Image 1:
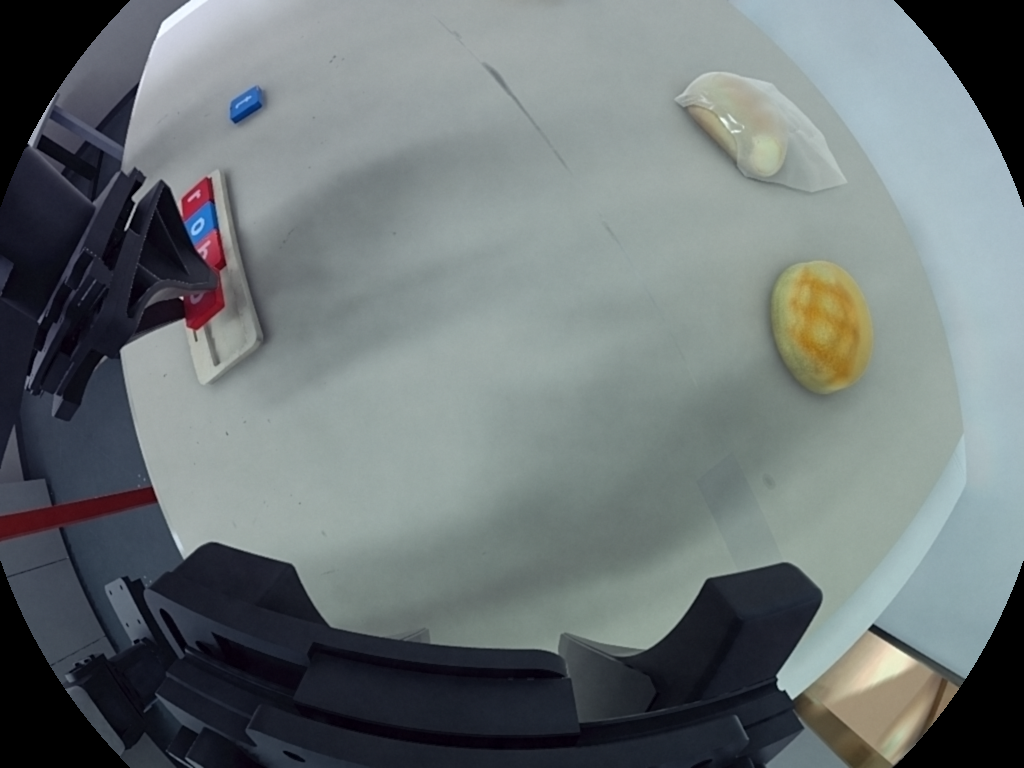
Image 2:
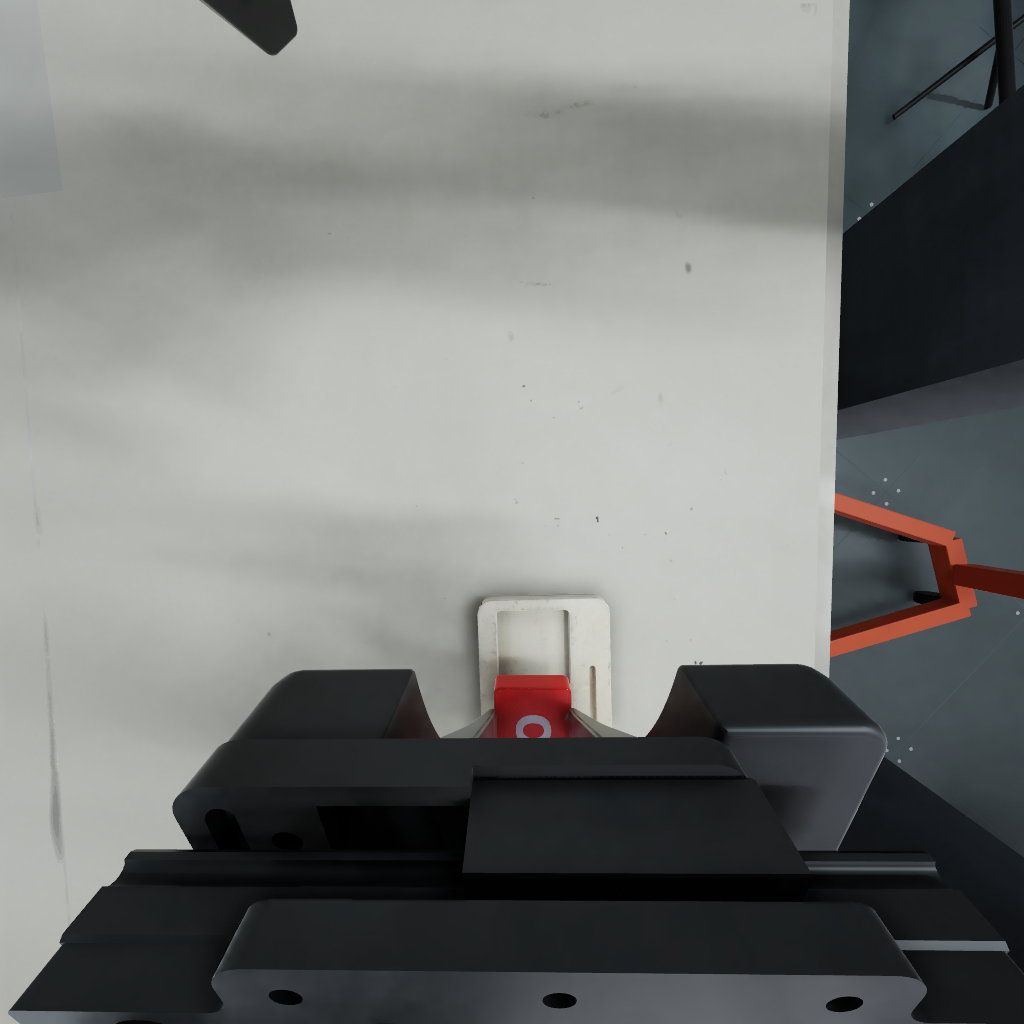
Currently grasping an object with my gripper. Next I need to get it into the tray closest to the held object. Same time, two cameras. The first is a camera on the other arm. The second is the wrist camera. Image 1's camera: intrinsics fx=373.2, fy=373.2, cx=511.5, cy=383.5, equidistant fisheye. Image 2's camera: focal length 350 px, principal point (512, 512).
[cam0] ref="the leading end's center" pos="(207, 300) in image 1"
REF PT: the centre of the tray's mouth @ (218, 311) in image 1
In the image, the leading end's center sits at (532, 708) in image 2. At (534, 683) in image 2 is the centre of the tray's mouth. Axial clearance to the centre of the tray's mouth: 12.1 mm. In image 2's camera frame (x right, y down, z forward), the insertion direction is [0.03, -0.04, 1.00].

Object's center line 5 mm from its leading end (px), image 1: (202, 298)
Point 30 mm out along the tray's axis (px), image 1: (189, 301)
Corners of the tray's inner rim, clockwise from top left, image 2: (495, 611), (569, 609), (573, 754), (500, 754)
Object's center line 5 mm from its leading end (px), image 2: (532, 716)
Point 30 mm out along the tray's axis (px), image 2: (536, 724)
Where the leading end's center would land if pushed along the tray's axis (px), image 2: (531, 693)
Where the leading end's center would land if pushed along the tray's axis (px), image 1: (218, 304)
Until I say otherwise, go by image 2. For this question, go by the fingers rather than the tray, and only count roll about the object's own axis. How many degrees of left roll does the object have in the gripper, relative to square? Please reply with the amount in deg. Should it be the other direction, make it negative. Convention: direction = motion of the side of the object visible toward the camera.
-1
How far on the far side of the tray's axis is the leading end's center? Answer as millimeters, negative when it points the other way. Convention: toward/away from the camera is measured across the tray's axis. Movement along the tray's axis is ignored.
+4.8
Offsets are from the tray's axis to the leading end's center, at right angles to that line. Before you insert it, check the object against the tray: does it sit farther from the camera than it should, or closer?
Farther
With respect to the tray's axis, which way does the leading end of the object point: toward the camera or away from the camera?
Toward
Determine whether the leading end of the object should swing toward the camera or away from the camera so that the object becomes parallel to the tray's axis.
Away
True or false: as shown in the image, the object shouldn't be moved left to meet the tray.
True
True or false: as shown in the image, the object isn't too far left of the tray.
False
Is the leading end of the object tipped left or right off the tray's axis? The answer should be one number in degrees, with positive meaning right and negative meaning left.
0
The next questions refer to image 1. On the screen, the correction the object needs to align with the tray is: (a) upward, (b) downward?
(b) downward
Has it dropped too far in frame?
No
